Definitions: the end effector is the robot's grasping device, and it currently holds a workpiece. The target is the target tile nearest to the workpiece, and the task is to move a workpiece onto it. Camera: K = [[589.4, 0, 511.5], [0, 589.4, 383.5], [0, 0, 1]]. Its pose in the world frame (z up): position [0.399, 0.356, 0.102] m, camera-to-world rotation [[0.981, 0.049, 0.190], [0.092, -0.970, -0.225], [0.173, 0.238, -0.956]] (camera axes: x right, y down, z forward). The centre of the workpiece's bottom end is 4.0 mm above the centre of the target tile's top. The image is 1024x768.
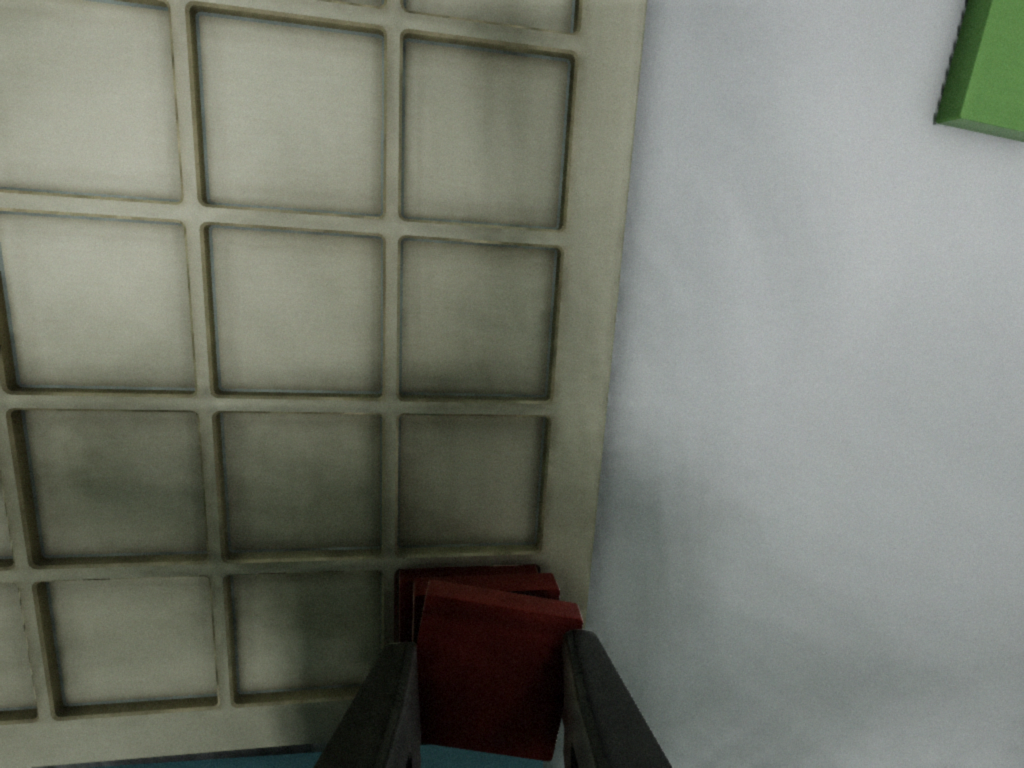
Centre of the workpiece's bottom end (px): (490, 660)
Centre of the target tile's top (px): (485, 655)
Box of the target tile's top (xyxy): [409, 588, 561, 723]
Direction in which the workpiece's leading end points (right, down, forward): [-0.04, -0.14, 0.99]
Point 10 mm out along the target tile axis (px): (493, 698)
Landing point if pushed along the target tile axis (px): (487, 644)

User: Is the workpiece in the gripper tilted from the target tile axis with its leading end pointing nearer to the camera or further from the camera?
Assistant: Further

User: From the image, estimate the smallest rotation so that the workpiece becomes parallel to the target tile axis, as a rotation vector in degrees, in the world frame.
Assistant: [5, 8, 0]

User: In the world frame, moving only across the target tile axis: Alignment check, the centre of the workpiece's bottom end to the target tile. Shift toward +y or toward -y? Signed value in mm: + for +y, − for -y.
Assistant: -2.3

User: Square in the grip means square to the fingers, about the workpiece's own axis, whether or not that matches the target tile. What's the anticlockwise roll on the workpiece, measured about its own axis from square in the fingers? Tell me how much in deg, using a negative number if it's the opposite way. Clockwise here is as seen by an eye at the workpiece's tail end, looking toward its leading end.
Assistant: -12

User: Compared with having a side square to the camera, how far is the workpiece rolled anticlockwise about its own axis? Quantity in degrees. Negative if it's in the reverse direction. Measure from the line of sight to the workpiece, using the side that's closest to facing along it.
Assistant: -12

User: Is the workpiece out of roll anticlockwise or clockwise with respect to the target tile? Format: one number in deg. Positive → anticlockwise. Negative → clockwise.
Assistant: -8

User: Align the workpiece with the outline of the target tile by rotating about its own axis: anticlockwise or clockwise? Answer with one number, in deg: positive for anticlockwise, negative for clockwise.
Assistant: 8

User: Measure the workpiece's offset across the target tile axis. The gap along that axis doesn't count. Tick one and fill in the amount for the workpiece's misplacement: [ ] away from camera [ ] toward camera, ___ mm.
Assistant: Toward camera, 2.2 mm

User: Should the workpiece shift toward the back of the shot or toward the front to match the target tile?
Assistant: Toward the back

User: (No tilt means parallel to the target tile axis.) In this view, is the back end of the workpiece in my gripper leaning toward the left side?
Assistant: Yes

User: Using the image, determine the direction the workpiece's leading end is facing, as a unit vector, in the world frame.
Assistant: [0.14, -0.10, -0.99]
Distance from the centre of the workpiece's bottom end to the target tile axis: 2.3 mm
